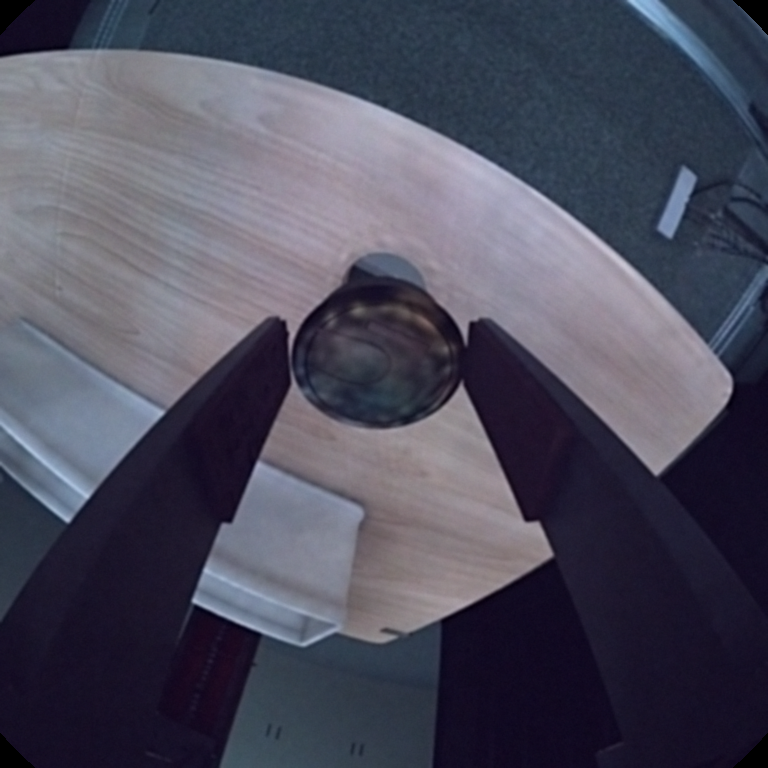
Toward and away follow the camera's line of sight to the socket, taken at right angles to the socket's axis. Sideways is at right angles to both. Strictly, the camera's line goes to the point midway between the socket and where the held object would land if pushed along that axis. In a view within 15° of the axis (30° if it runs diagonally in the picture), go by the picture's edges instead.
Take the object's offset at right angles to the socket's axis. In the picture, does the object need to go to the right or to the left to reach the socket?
It needs to go to the left.
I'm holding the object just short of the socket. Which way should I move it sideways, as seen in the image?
Left.
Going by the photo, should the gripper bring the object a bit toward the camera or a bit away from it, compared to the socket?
A bit away from the camera, 13.9 mm.
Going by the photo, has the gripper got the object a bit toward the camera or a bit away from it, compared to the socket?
A bit toward the camera, 13.9 mm.
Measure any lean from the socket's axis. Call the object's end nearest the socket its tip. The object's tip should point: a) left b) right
b
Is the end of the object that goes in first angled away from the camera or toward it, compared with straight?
toward
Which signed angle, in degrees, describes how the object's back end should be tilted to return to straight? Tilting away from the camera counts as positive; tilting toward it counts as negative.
-3°
